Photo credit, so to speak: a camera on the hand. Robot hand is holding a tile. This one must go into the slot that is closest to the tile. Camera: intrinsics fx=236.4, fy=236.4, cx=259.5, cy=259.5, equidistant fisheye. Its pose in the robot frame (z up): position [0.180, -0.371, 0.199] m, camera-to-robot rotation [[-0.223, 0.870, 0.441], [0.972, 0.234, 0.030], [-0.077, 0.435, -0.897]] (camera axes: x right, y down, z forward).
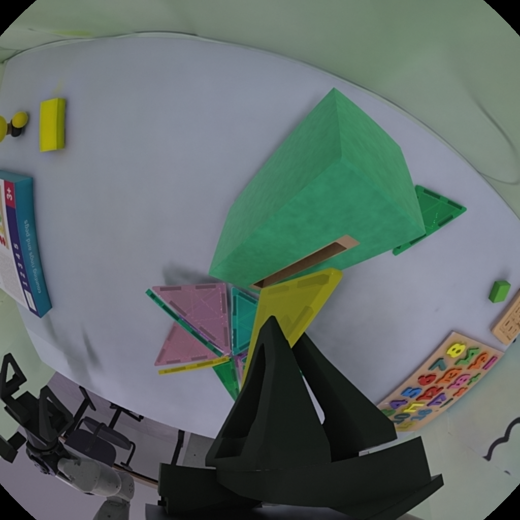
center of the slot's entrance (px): (290, 270)
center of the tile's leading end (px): (292, 281)
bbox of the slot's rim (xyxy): [252, 241, 347, 288]
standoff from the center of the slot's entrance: 0.7 cm
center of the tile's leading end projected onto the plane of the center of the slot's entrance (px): (294, 269)
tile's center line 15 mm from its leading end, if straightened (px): (287, 310)
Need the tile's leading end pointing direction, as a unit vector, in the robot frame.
[-0.72, -0.02, -0.70]
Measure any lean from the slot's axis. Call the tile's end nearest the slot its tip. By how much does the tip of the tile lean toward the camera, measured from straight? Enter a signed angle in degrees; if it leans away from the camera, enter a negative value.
8.9°
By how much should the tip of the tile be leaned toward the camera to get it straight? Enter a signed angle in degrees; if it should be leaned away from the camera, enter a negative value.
-8.9°
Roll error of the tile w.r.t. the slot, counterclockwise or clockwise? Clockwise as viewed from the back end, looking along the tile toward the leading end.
counterclockwise
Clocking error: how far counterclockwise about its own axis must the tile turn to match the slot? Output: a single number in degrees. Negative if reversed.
-5.5
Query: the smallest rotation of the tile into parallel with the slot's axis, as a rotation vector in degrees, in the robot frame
[1, -9, -1]
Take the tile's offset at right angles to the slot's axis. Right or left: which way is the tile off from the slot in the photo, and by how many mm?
Right, 2 mm
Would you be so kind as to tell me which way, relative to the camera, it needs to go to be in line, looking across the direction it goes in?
Away from the camera
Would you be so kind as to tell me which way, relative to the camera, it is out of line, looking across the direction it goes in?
Toward the camera
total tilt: 9.0 degrees
